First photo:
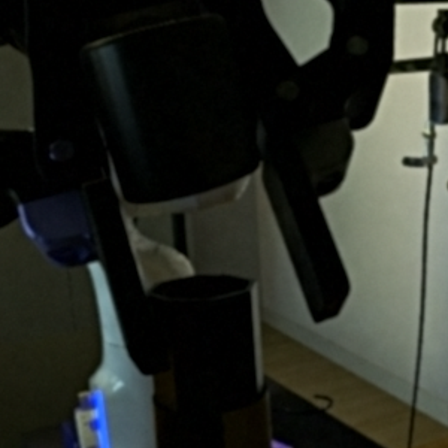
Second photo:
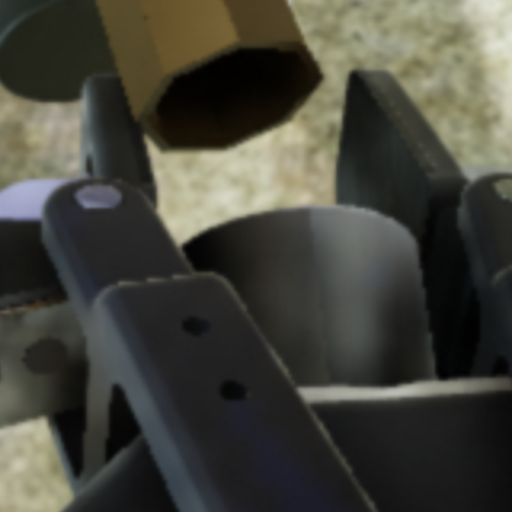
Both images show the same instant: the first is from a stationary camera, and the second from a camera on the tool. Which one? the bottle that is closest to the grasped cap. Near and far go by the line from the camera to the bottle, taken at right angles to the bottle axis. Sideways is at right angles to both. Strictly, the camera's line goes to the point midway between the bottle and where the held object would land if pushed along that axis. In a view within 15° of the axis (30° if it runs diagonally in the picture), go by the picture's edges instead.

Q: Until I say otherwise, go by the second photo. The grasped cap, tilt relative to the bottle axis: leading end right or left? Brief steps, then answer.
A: Leading end at x=288, y=258
10 mm back along its center line: x=296, y=337
If it were straight, that would be at x=313, y=334
The difference has a component of 17.7 px left
At about 8.67 px/mm, that's 17.7 / 8.67 = 2.0 mm
Its back end leans asin(2.0 / 10) = 12° that way, so its leading end points right
Final answer: Right
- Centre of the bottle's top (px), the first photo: x=202, y=286
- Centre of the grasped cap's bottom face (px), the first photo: x=194, y=184
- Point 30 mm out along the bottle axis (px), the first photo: x=191, y=152
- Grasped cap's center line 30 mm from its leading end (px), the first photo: x=154, y=45
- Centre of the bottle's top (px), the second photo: x=231, y=100
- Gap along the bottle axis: 23.1 mm
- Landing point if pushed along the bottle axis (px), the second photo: x=231, y=100
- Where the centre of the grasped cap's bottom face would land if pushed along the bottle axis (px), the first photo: x=202, y=286
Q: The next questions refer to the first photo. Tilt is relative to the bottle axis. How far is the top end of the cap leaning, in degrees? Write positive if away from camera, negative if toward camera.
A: -3°
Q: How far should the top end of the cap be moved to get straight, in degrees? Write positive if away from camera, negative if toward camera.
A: +3°
